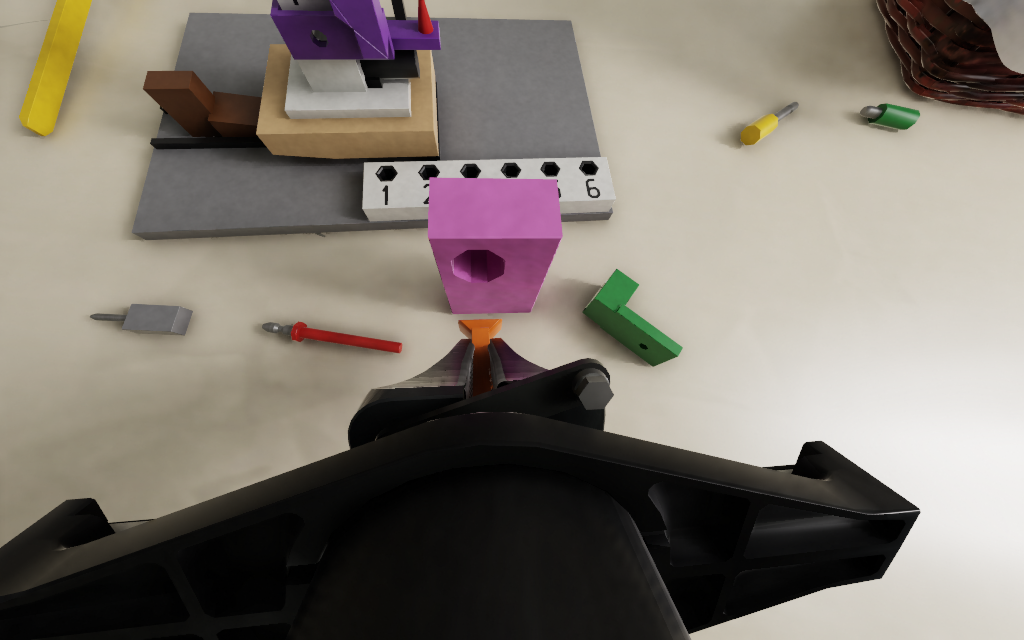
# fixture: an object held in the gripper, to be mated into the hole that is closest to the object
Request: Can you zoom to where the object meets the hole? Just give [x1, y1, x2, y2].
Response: [370, 210, 620, 460]
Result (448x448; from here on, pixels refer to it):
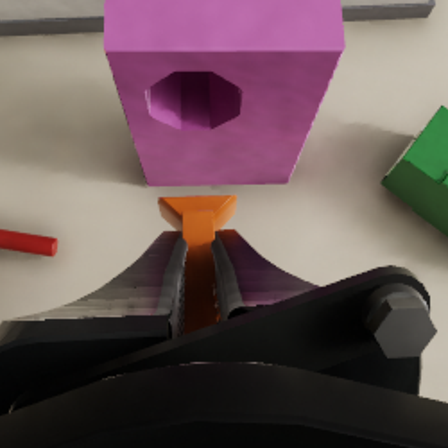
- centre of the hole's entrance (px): (194, 103)
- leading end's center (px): (197, 203)
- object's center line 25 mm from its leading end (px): (200, 304)
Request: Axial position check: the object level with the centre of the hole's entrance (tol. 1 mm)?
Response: no
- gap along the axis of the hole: 22.8 mm
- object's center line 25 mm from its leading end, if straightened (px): (199, 305)
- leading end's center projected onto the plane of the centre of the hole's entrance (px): (196, 118)
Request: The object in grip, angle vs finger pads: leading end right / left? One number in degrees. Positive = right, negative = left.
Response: 0
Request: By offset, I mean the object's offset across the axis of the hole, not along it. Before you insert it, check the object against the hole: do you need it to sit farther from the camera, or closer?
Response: Closer
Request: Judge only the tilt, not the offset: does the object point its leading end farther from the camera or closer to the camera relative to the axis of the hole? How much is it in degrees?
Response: farther, 2°
